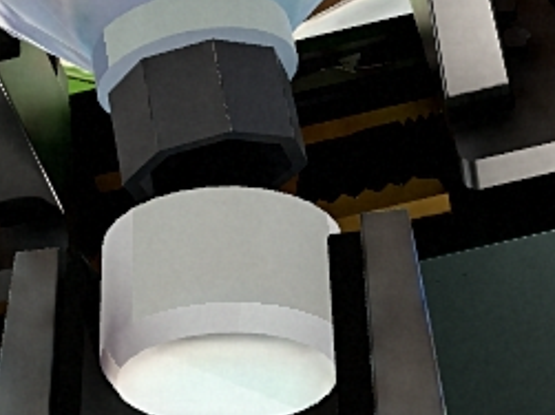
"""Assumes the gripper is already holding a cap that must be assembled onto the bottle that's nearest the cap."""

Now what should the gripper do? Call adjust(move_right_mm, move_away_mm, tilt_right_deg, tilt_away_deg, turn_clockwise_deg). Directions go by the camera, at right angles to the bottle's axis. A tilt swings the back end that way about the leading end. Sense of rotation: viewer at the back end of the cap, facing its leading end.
adjust(0.7, -4.8, 8, 8, 0)
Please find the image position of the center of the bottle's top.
(216, 174)
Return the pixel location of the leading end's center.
(223, 248)
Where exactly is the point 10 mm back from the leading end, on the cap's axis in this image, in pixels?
(225, 349)
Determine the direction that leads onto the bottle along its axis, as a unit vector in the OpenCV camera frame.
[-0.19, -0.85, 0.50]
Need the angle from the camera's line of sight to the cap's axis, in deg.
61°
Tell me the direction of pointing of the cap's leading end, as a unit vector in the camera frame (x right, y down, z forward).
[-0.04, -0.79, 0.61]
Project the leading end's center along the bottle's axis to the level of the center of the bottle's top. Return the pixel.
(213, 196)
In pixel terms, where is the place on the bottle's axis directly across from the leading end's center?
(226, 227)
